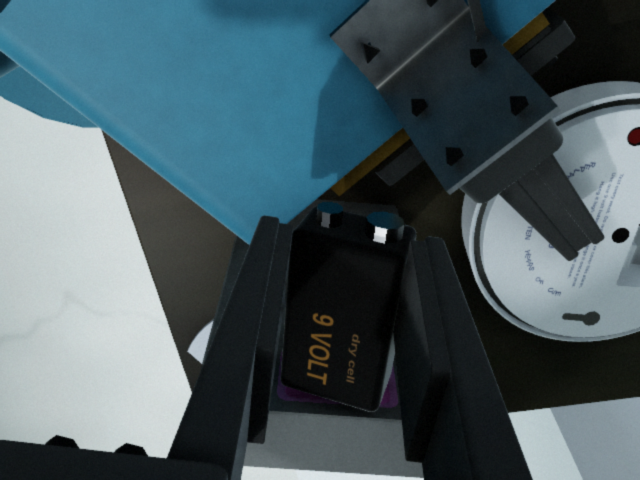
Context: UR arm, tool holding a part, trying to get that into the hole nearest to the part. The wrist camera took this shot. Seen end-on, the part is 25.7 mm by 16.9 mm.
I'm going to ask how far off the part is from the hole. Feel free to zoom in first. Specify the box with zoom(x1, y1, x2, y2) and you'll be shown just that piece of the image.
zoom(160, 120, 520, 480)
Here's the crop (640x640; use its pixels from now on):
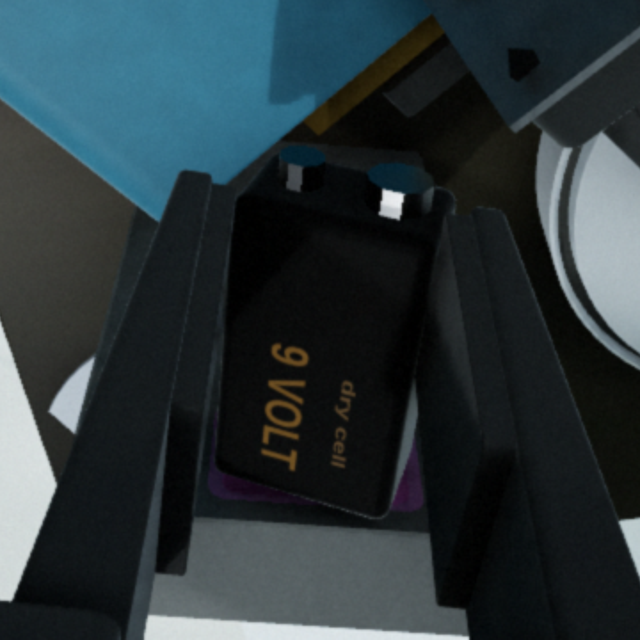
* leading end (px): [313, 463]
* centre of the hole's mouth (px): [315, 455]
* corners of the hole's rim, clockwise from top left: [227, 410], [400, 422], [410, 505], [221, 491]
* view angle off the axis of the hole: 49.0°

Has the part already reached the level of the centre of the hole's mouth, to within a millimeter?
yes
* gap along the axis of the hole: 1 mm
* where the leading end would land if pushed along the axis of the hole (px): [312, 466]

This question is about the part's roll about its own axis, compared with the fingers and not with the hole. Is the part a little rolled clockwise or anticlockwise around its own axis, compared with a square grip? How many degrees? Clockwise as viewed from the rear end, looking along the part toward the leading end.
16.6° clockwise

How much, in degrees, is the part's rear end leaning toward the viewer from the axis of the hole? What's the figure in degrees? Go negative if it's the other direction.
-0.1

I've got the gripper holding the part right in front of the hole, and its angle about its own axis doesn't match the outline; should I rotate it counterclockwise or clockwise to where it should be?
Rotate it 18.0° counterclockwise.

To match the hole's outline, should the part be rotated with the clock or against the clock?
against

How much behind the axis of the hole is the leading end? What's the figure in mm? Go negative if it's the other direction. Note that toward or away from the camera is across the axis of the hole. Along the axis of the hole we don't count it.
-2

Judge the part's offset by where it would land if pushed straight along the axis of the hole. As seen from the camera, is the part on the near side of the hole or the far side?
near
